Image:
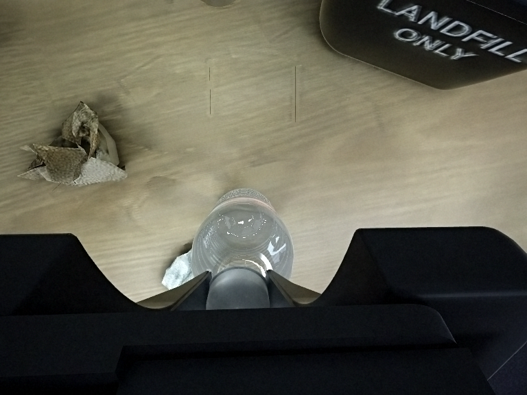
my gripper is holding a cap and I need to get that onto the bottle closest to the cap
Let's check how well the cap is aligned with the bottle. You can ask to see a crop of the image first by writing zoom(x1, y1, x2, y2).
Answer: zoom(200, 240, 300, 340)
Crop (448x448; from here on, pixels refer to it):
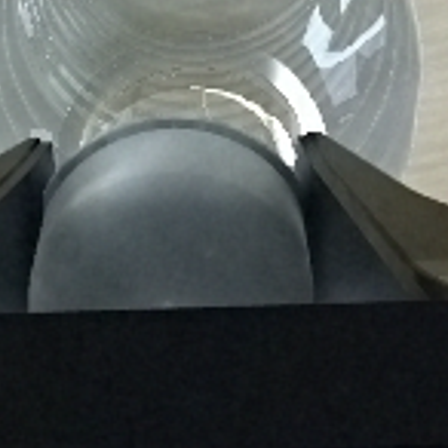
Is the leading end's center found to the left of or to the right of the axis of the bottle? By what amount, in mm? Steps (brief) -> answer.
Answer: Leading end at (174, 249), bottle at (192, 208)
Gap along the axis ≈ 4.7 mm
Pushed straight on, it lands at (175, 230)
Its miss has a component of 16.7 px to the left
Scale that way ≈ 9.71 px/mm
Offset = 16.7 / 9.71 = 1.7 mm
So: left, 1.7 mm
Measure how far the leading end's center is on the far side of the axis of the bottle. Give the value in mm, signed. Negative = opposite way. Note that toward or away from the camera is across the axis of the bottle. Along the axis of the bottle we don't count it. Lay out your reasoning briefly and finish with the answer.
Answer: Leading end at (174, 249), bottle at (192, 208)
Gap along the axis ≈ 4.7 mm
Pushed straight on, it lands at (175, 230)
Its miss has a component of 23.1 px further from the camera
Scale that way ≈ 9.34 px/mm
Offset = 23.1 / 9.34 = 2.5 mm
So: 2.5
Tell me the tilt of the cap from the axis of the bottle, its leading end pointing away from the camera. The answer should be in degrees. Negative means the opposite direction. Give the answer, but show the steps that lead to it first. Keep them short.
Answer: If it were straight, the cap would be seen about 24° from end-on
It's seen about 27° from end-on
Its rear end leans 27 - 24 = 3° further from the camera, so its leading end points nearer to the camera
So: -3
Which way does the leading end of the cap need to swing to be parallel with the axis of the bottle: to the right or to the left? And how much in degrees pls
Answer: 0°
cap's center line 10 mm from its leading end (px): (172, 300)
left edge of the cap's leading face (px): (28, 248)
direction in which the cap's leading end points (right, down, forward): [-0.06, -0.16, 0.99]
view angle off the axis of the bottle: 22°
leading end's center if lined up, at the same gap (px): (192, 226)
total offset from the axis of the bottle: 3.0 mm
